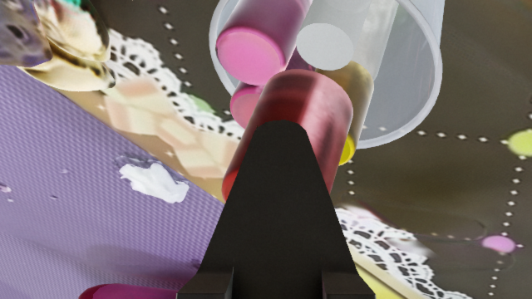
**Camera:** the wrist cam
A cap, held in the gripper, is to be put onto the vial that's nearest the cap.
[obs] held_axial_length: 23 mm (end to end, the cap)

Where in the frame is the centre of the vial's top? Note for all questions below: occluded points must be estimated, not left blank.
(324, 47)

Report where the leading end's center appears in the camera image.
(307, 105)

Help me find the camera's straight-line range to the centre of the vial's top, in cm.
12.6 cm

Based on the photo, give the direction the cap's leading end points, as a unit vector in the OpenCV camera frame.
[0.30, -0.73, 0.62]

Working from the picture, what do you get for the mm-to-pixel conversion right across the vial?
4.7

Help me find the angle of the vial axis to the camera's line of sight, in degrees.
40.7

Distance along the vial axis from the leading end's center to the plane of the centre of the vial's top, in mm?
23 mm

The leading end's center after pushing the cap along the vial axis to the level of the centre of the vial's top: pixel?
(336, 29)

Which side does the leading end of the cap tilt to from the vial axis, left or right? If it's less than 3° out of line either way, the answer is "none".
none

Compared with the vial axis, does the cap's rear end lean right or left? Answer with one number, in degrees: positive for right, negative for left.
0.3

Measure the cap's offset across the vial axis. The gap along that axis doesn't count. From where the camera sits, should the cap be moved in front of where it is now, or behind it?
behind

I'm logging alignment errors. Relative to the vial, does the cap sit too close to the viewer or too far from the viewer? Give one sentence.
It sits too close to the viewer.

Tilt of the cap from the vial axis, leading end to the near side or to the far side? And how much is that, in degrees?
0.0°

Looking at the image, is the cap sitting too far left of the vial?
No

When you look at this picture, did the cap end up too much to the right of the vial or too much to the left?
right

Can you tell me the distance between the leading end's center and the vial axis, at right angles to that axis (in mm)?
6
